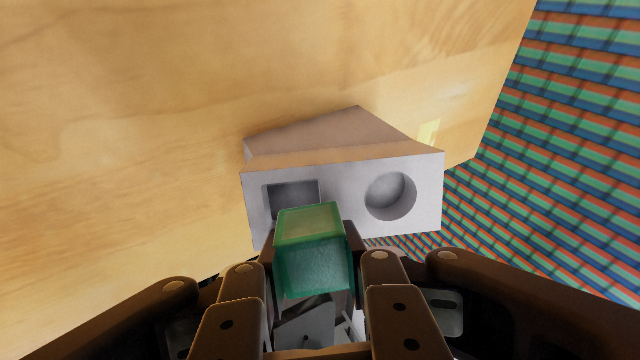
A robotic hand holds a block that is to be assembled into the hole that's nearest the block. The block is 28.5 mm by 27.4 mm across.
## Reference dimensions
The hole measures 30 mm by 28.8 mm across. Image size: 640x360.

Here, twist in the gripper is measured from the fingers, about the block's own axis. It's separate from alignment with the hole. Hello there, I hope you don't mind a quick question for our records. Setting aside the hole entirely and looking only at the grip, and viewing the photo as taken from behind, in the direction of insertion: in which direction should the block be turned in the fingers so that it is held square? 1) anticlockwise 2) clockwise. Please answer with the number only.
2
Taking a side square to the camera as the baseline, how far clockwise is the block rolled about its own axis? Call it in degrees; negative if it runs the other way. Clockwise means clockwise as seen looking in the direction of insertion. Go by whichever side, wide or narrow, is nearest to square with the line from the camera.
-6
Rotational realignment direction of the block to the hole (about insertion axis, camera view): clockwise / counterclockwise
clockwise
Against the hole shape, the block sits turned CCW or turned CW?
CCW
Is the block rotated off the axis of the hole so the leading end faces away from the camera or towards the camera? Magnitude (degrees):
5° towards
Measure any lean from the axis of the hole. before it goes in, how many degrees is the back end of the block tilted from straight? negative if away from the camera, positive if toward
-5°
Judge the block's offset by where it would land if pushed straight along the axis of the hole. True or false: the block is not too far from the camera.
False
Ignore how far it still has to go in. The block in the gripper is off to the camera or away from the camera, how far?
Away from the camera, 7 mm.
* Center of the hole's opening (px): (293, 207)
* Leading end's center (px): (311, 228)
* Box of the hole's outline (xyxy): [260, 178, 323, 234]
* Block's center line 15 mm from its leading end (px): (313, 247)
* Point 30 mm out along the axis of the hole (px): (290, 235)
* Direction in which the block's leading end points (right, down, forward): [-0.07, -0.37, 0.93]
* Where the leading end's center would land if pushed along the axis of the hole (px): (311, 218)
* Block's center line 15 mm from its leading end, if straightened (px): (313, 244)
